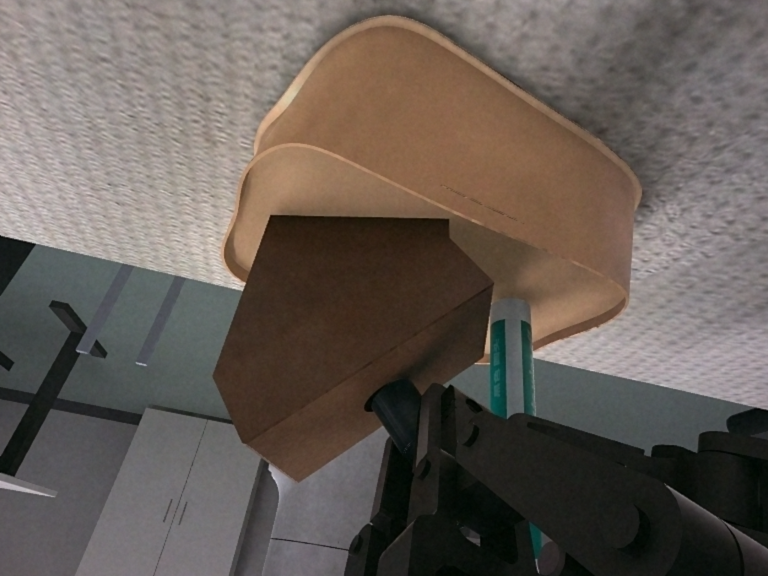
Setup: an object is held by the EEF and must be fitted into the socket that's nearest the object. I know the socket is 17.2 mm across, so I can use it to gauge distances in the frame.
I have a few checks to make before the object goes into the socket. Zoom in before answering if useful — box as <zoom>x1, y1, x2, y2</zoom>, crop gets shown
<zoom>350, 350, 450, 450</zoom>
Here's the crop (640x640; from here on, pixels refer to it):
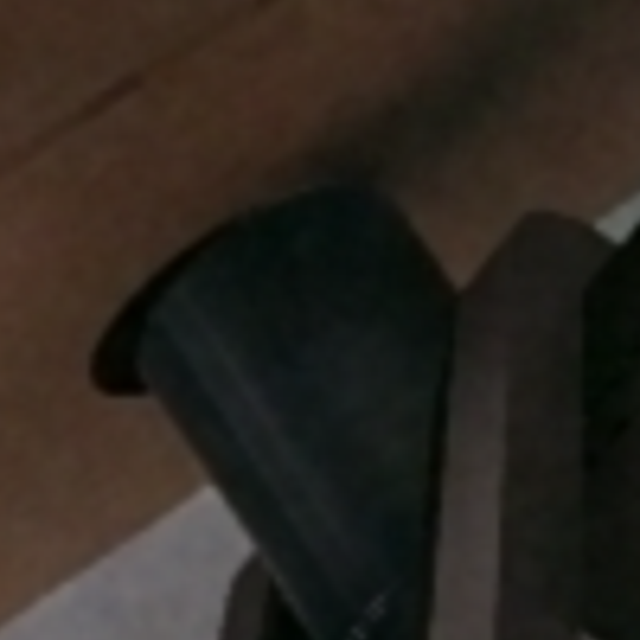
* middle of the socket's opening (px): (229,291)
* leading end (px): (267,286)
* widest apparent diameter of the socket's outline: 329 px
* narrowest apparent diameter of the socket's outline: 117 px
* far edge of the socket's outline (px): (261,337)
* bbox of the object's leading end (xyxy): [134, 179, 396, 391]
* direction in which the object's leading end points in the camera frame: [-0.51, -0.61, 0.60]
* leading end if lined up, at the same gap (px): (246,315)
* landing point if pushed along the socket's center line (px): (250,262)

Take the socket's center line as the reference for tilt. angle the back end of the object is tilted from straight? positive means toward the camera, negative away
+6°

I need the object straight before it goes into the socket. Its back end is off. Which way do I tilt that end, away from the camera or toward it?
Away from the camera.

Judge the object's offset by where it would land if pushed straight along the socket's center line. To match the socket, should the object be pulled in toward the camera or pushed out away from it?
Pushed out
